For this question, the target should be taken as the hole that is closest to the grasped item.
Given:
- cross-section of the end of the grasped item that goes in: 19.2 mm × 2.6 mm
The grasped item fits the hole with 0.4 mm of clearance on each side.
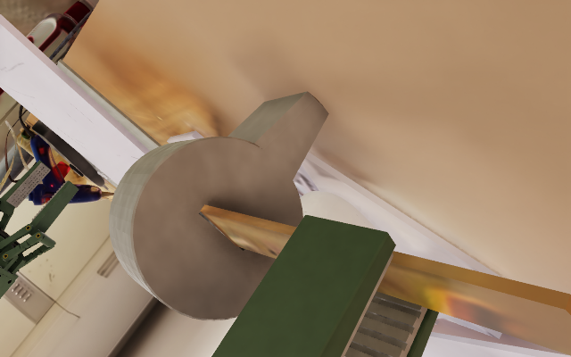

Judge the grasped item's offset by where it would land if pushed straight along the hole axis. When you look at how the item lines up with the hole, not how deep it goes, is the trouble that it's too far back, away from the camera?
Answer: No
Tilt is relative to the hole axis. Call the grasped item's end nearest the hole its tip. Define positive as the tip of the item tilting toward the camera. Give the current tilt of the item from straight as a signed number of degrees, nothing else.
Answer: 19
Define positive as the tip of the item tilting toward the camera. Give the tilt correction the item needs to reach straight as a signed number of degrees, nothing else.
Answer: -19
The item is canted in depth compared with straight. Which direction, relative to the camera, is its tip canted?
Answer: Toward the camera
